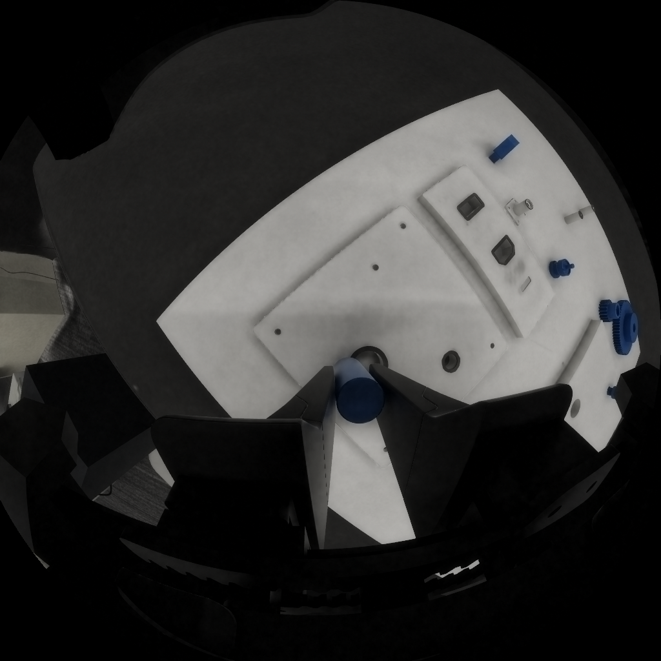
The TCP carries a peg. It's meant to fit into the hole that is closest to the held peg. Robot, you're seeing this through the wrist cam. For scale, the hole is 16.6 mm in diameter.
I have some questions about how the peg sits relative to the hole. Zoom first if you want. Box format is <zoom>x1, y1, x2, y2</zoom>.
<zoom>290, 320, 420, 450</zoom>
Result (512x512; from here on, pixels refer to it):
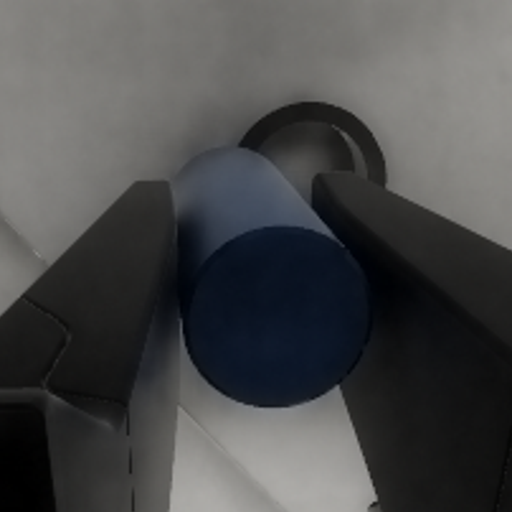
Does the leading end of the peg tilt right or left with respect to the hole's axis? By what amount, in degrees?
right, 1°
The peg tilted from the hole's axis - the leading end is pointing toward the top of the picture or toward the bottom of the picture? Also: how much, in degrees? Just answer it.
0°
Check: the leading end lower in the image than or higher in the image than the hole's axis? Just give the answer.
lower
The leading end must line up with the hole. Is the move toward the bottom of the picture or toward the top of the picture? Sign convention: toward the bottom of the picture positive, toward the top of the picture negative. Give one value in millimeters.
-2.6
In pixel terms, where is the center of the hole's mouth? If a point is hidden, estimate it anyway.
(308, 183)
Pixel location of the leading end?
(228, 206)
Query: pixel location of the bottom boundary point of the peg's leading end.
(227, 265)
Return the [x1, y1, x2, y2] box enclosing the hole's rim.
[247, 121, 368, 244]
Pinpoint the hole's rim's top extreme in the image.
(309, 120)
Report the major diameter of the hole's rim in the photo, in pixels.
126 px
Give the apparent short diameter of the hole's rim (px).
119 px
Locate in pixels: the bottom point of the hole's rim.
(307, 244)
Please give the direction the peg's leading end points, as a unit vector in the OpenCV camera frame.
[-0.03, -0.03, 1.00]
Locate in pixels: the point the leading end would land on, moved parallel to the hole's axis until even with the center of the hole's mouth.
(226, 203)
